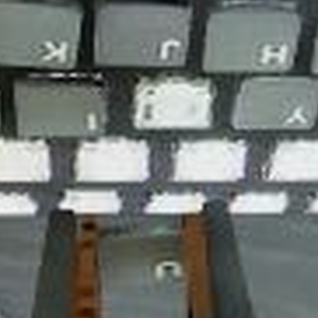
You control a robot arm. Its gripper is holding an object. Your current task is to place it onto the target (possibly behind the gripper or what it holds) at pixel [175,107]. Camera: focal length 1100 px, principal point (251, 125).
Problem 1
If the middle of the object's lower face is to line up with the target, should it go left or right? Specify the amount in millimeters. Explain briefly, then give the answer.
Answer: Leading end at (141, 250), target at (175, 107)
Gap along the axis ≈ 32.4 mm
Pushed straight on, it lands at (135, 91)
Its miss has a component of 38.7 px left
Scale that way ≈ 5.63 px/mm
Offset = 38.7 / 5.63 = 6.9 mm
Final answer: Right, 6.9 mm

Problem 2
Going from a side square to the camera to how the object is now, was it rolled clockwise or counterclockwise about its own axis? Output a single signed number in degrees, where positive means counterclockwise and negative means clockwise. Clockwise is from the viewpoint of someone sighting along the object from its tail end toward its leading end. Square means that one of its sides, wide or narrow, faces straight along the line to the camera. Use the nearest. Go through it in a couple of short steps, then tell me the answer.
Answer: Across its leading end, its midline runs from (92, 252) to (189, 247)
Square to the camera, that would run from (92, 252) to (189, 247)
So it's rolled about 0°
Final answer: 0

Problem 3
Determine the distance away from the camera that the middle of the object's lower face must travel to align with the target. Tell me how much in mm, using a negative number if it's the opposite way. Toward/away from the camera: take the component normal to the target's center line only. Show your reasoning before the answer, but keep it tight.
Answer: Leading end at (141, 250), target at (175, 107)
Gap along the axis ≈ 32.4 mm
Pushed straight on, it lands at (135, 91)
Its miss has a component of 17.5 px toward the camera
Scale that way ≈ 3.51 px/mm
Offset = 17.5 / 3.51 = 5.0 mm
Final answer: 5.0

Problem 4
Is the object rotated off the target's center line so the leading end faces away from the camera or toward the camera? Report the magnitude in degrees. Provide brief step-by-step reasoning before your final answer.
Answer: If it were straight, the object would be seen about 59° from end-on
It's seen about 59° from end-on
Its tail end leans 59 - 59 = 0°
Final answer: 0 degrees

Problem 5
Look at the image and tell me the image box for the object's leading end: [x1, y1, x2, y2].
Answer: [89, 222, 190, 276]

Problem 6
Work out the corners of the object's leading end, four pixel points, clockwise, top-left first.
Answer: (89, 227), (190, 222), (189, 271), (95, 276)

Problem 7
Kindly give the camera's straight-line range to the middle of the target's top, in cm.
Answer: 19.9 cm

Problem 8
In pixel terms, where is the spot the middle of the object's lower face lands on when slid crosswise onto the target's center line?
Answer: (185, 263)

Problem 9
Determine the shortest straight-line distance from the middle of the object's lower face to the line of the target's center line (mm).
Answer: 8.5 mm
